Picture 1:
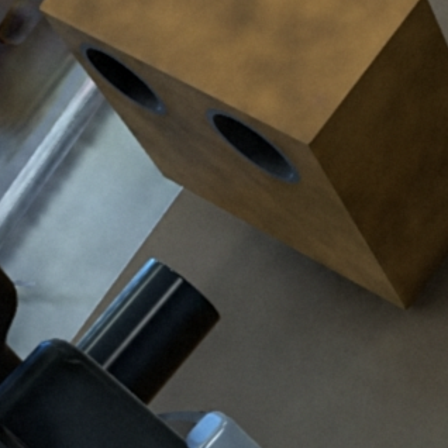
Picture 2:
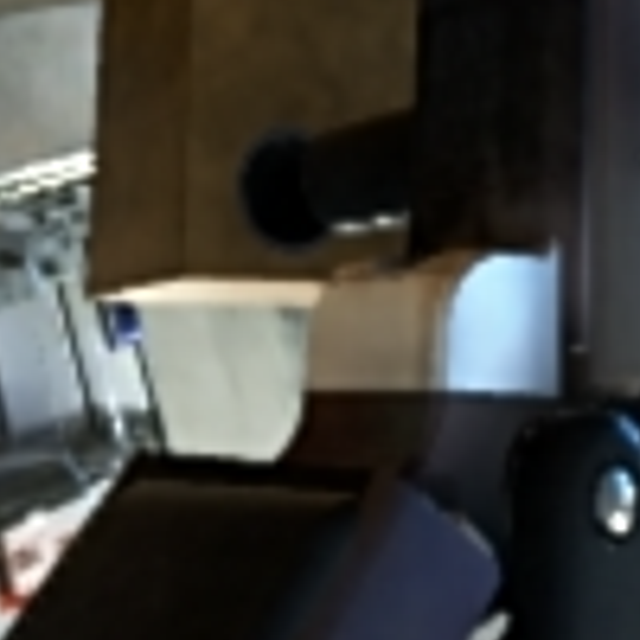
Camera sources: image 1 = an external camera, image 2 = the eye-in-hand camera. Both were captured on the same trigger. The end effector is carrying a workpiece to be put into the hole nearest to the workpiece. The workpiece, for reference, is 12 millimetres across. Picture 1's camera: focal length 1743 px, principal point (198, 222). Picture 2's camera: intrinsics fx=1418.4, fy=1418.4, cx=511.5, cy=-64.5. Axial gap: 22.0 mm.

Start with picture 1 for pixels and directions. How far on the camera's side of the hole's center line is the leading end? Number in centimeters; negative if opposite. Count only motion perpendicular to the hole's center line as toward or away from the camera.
0.62
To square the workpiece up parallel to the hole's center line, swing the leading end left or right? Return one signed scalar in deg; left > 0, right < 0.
3
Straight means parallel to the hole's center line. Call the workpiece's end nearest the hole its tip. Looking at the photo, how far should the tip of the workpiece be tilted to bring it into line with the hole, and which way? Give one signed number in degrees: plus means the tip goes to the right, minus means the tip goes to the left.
-3°
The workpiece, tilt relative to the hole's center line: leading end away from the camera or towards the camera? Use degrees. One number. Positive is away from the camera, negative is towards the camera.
-1
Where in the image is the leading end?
(186, 288)
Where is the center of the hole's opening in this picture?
(252, 146)
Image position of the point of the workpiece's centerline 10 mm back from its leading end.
(136, 346)
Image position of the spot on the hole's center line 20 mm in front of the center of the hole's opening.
(163, 261)
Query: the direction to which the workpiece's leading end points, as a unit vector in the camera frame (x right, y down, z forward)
[0.64, -0.75, 0.18]
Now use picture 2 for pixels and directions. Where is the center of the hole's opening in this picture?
(293, 189)
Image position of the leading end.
(345, 178)
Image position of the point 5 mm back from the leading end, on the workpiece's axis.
(374, 172)
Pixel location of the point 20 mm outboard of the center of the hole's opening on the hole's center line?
(389, 163)
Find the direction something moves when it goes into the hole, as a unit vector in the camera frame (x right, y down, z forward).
[-0.65, 0.27, 0.71]
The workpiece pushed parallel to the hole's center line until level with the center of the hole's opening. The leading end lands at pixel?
(241, 207)
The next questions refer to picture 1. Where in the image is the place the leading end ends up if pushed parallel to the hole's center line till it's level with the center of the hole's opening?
(286, 157)
